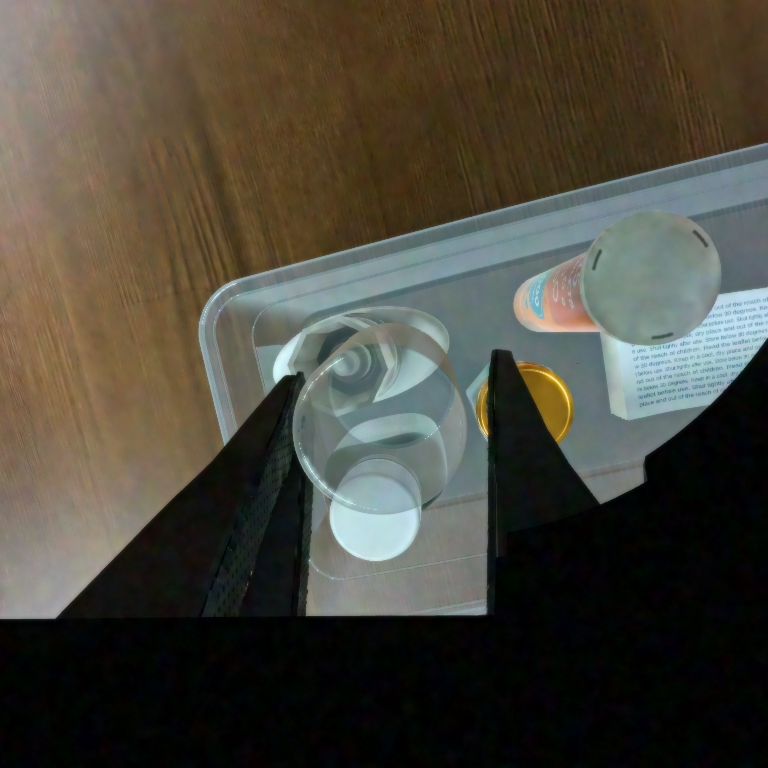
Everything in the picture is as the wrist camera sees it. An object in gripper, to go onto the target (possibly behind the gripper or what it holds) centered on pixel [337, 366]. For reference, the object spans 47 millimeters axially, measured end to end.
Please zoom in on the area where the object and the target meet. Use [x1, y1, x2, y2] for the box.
[160, 220, 490, 550]
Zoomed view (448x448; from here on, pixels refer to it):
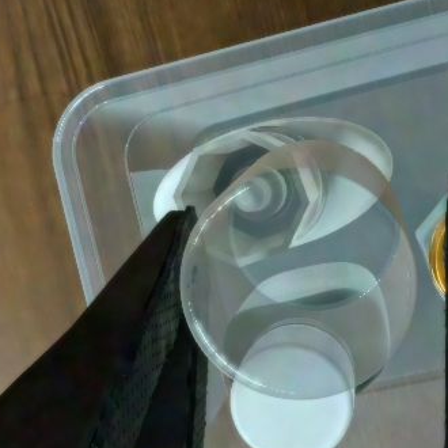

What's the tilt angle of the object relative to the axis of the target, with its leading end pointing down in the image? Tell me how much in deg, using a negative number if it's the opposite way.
-4

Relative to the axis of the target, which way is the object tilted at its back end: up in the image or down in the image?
Down

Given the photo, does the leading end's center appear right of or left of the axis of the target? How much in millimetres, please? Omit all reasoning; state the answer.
Right, 14.1 mm

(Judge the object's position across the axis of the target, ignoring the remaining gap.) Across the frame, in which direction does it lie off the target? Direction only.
right

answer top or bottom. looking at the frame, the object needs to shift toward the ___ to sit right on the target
top

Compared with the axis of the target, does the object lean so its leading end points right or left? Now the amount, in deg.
Left, 1 deg

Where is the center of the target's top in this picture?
(240, 199)

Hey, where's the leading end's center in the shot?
(313, 226)

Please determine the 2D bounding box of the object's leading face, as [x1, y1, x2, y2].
[228, 139, 400, 309]

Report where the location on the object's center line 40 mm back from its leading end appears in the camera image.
(300, 277)

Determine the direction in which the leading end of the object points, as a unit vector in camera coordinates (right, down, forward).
[0.06, -0.16, 0.99]

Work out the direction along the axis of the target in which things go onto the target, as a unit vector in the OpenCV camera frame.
[0.07, -0.09, 0.99]

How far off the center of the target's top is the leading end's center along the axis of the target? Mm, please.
Unclear from nearly end-on: about 0 to 10 mm. A side view would help.

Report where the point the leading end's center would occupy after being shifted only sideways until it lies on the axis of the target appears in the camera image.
(237, 200)

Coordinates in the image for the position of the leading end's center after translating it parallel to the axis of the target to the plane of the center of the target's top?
(315, 224)
